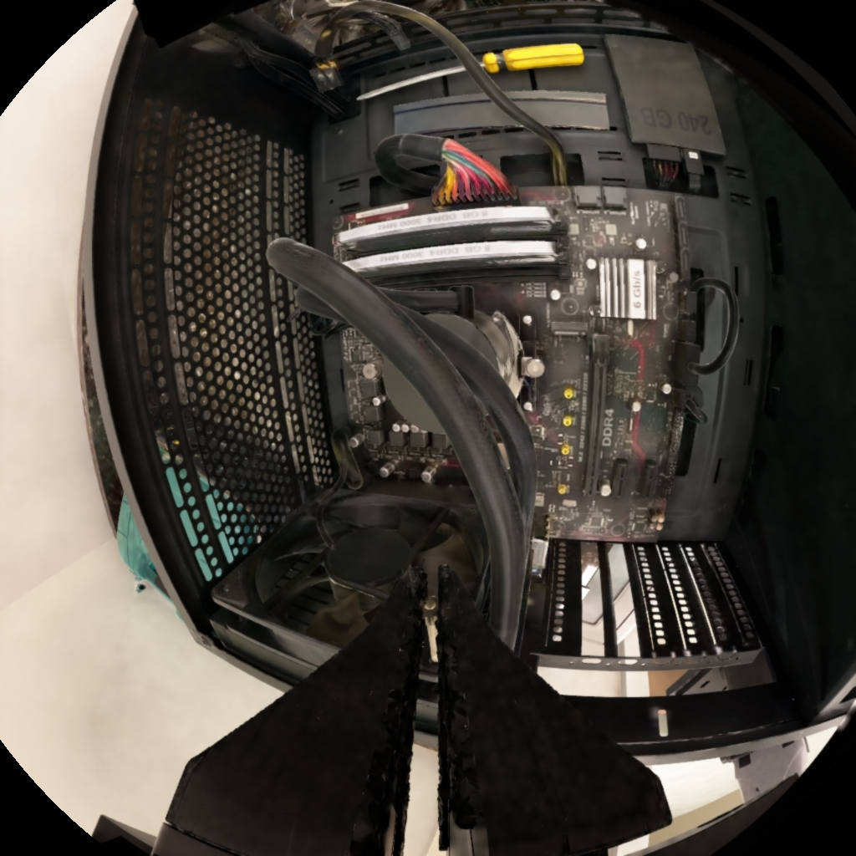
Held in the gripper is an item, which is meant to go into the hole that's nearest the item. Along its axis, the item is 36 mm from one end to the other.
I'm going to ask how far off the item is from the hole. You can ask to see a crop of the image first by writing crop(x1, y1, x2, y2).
crop(400, 590, 500, 690)
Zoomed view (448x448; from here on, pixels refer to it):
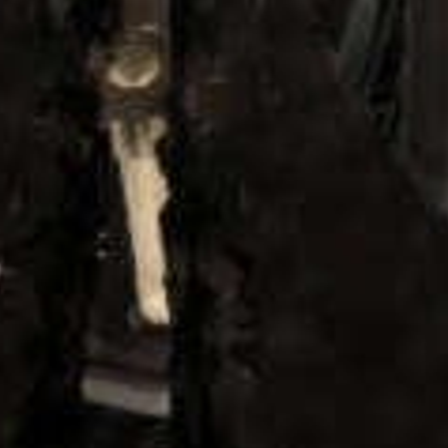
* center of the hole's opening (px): [158, 316]
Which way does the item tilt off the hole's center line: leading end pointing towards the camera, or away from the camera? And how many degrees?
11° away
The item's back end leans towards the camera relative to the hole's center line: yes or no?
yes
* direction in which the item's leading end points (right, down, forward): [0.07, 0.88, 0.48]
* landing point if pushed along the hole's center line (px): [164, 320]
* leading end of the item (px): [163, 306]
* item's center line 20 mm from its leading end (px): [147, 187]
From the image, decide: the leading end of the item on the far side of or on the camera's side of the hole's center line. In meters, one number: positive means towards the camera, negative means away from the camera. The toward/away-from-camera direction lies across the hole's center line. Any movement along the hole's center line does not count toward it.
+0.001
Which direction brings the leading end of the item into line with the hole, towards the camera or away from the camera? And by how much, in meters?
0.001 m away
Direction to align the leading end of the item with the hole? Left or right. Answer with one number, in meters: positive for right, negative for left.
0.000
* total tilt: 11°
